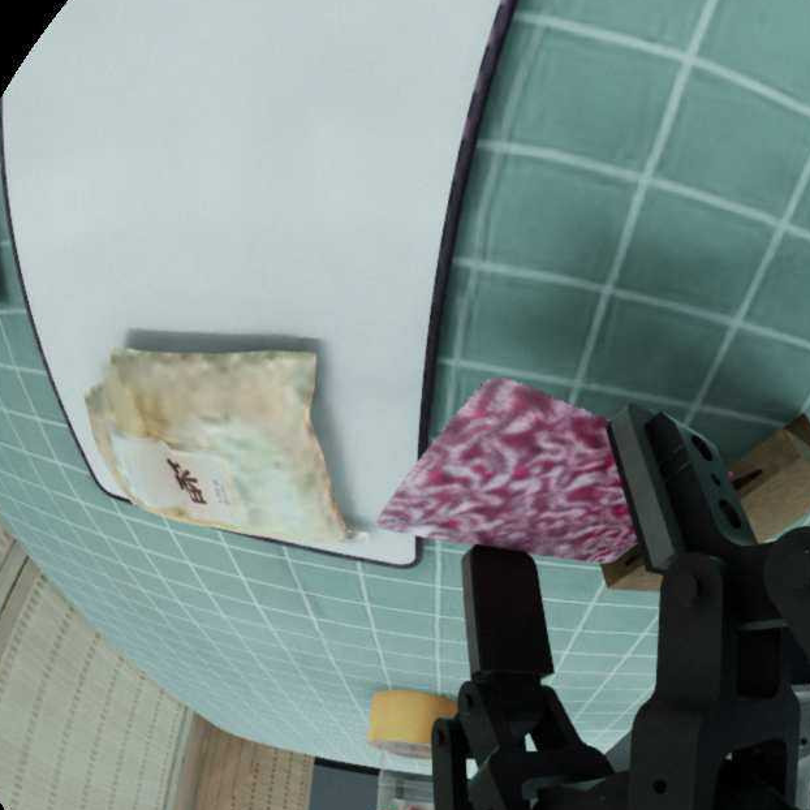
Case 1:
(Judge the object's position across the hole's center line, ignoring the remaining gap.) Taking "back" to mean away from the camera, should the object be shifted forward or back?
forward
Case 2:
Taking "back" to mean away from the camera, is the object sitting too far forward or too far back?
too far back
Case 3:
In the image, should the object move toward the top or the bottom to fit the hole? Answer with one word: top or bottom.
top
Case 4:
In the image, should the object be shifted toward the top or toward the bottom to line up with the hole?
Toward the top
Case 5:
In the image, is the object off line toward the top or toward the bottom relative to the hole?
Toward the bottom
